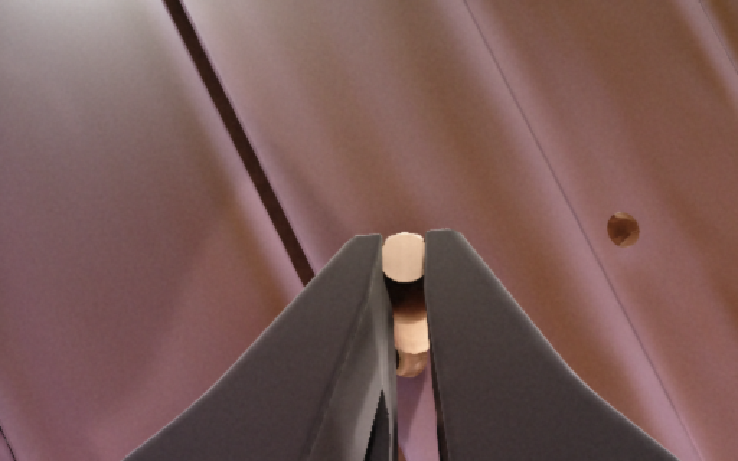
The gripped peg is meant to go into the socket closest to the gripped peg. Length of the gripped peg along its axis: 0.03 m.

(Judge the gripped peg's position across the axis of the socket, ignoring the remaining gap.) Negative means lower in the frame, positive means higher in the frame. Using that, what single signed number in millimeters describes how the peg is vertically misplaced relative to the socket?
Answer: +2.9 mm
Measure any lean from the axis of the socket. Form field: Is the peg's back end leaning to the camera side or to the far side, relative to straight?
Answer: The back end leans 18° to the camera side.
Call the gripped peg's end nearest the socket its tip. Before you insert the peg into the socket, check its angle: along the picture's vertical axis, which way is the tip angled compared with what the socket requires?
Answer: Down
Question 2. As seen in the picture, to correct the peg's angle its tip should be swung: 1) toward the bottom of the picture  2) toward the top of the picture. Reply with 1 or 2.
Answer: 2
